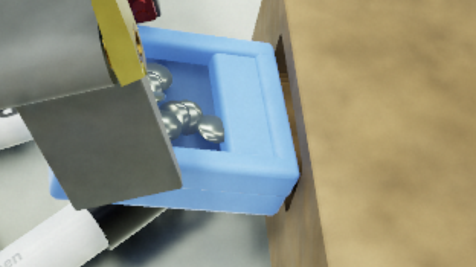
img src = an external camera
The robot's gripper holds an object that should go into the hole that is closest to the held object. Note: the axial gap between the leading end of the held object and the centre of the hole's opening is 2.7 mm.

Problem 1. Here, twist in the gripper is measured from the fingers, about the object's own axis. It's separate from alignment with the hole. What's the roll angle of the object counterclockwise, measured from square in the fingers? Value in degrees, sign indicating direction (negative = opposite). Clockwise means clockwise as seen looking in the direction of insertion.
-0.9
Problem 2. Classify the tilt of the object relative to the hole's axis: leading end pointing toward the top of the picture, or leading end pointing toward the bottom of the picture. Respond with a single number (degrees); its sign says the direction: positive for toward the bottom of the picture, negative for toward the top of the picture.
3.6
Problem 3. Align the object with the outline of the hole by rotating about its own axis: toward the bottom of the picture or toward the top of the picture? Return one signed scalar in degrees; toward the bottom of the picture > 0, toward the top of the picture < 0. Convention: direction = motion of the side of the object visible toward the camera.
1.4
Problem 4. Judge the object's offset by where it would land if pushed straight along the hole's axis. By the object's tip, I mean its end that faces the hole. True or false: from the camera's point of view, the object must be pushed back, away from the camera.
True
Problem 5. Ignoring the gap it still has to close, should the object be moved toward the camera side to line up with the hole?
No
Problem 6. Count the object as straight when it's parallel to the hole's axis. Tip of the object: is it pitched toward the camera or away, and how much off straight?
Away, 7.5°
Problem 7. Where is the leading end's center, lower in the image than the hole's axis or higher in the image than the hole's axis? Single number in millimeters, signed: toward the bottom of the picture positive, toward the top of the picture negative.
2
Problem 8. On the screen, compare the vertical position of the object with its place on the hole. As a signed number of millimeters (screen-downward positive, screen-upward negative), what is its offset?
+2 mm
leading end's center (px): x=276, y=127
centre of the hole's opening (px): x=283, y=120
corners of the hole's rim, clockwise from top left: x=281, y=30, x=303, y=169, x=286, y=216, x=266, y=79
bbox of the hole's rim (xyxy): [266, 30, 303, 216]
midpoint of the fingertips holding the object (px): x=118, y=93
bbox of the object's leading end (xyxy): [253, 41, 302, 219]
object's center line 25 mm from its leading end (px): x=177, y=117
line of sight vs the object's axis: 69.6°
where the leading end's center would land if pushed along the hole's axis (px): x=286, y=128
